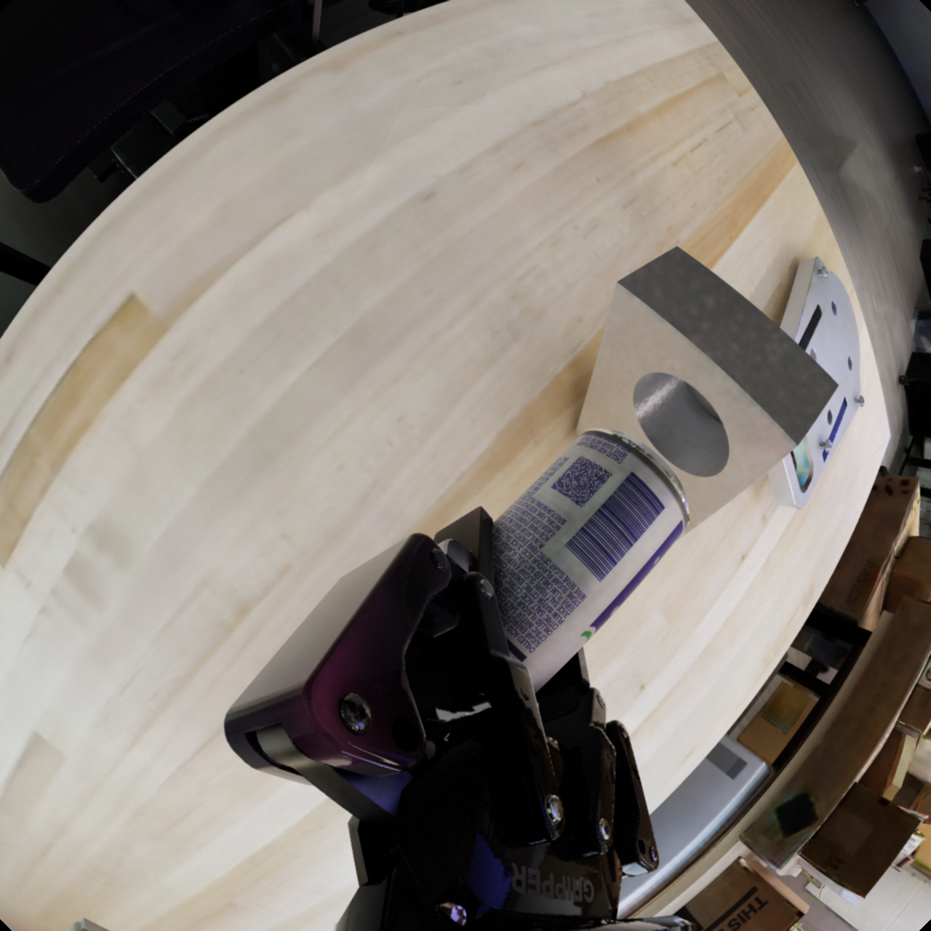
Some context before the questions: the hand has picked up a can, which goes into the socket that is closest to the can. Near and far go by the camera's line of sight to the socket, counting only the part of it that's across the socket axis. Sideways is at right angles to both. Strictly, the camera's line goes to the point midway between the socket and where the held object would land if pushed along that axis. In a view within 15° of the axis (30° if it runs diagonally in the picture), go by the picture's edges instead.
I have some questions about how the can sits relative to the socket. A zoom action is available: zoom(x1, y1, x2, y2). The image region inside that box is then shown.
zoom(401, 310, 931, 840)
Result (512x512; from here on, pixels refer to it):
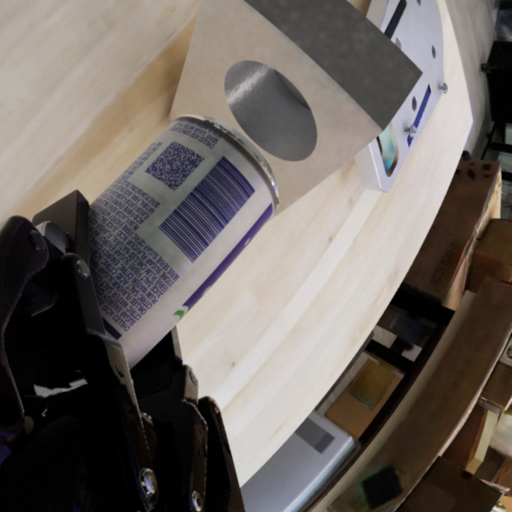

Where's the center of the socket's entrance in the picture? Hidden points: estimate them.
(268, 113)

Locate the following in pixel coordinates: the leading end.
(231, 157)

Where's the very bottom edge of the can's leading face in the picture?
(272, 198)

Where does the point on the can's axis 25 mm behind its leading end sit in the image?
(190, 203)

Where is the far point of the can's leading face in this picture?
(215, 171)

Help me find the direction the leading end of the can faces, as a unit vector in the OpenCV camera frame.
[0.72, -0.68, 0.15]

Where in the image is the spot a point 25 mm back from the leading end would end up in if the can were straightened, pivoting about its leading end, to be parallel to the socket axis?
(187, 197)

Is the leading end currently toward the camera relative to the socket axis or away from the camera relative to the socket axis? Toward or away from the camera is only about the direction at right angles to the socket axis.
toward

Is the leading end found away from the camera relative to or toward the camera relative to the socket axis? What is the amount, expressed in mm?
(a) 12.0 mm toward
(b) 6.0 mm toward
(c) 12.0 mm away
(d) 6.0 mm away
a

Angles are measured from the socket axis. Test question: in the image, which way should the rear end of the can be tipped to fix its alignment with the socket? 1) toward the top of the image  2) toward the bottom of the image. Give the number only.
1

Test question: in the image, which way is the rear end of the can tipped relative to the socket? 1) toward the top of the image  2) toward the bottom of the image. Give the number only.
2

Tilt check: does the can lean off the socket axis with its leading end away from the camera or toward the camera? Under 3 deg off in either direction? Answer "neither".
toward

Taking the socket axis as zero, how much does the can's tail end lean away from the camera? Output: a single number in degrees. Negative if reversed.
+4
